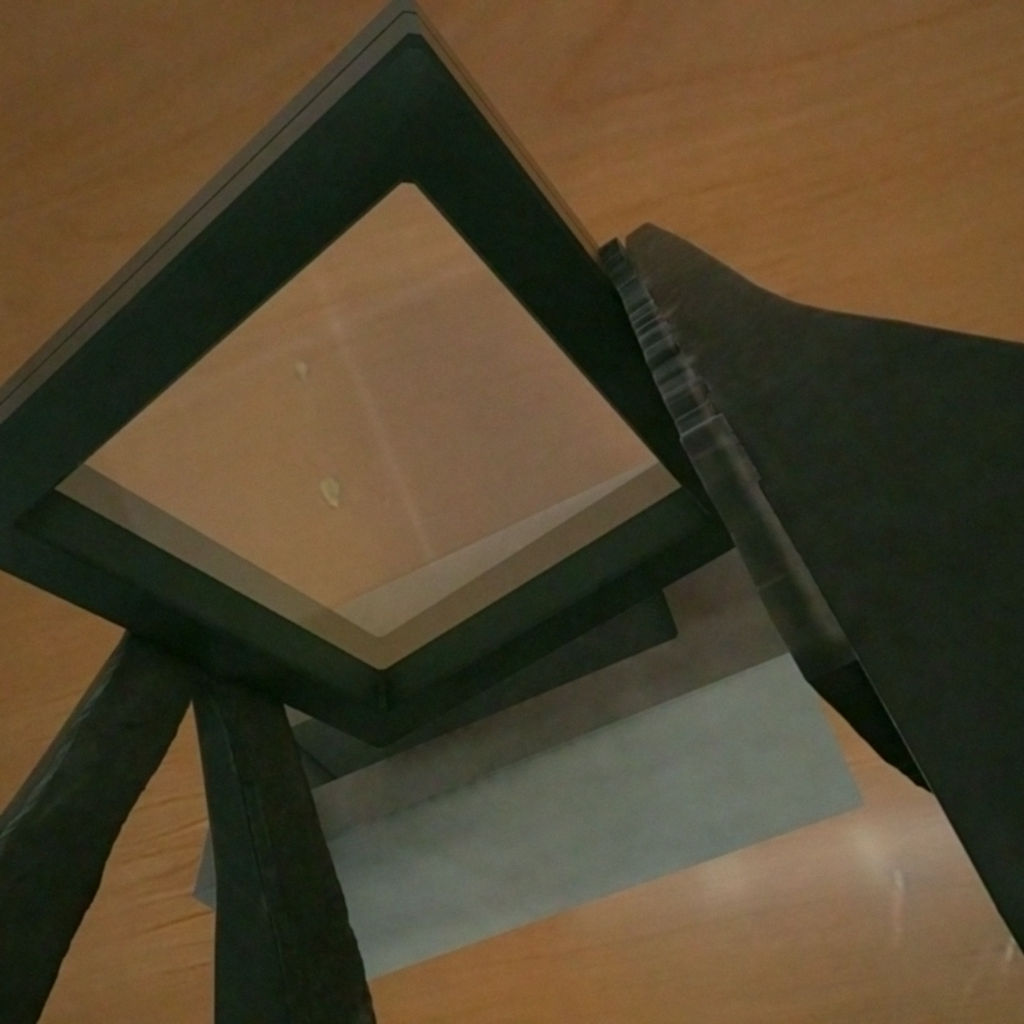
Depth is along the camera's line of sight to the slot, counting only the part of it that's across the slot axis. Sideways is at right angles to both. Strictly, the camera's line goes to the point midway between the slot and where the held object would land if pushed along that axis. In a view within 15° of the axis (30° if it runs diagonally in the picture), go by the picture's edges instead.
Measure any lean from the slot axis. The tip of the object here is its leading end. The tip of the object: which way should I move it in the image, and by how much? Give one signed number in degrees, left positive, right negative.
13°

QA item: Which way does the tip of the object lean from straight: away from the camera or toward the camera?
The tip leans 3° away from the camera.

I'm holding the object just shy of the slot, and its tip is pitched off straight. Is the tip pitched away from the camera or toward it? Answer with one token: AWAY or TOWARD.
AWAY

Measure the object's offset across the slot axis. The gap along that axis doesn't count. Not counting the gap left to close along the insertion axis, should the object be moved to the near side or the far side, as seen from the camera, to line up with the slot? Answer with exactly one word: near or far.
far

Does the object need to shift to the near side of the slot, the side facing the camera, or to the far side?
far

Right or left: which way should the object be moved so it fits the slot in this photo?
left

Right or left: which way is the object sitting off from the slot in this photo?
right
